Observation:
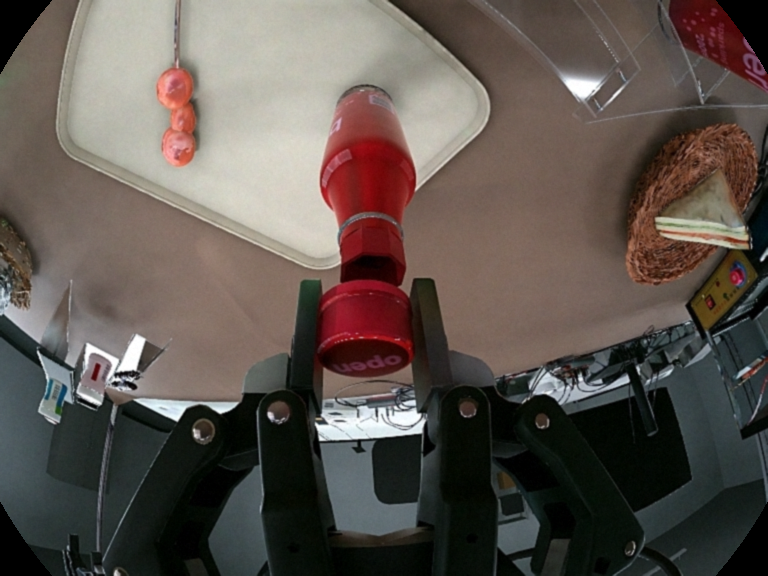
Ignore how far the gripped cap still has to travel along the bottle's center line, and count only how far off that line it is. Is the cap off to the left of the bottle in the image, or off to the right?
It's off to the left.
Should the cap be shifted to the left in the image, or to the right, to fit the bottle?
It should be shifted to the right.
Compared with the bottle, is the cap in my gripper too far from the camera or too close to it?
It's too close to the camera.
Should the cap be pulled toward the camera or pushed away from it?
pushed
